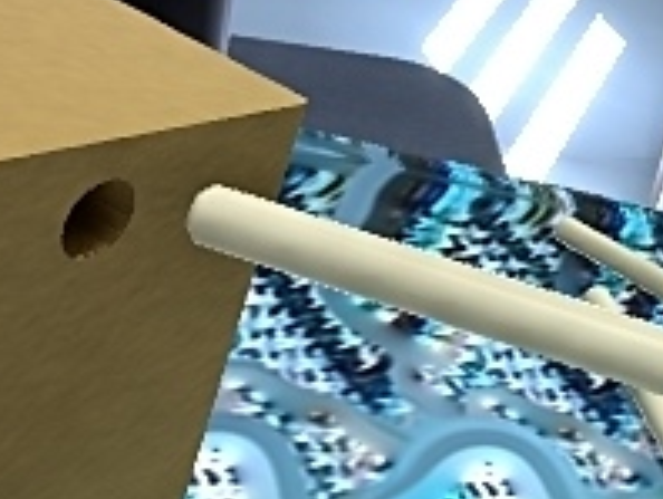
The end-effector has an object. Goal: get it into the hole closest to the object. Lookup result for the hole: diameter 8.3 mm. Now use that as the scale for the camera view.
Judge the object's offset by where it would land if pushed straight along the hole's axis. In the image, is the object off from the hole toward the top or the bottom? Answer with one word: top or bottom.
top
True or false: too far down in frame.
False
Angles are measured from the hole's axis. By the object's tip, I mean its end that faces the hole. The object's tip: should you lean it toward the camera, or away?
away
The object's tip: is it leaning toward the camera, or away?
toward
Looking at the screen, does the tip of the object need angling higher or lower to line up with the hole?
Higher
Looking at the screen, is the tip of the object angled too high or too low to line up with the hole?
Too low
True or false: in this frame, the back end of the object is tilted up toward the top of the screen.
True
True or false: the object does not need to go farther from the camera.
True
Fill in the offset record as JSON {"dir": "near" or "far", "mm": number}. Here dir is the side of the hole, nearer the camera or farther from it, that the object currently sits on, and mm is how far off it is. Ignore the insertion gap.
{"dir": "far", "mm": 2.0}
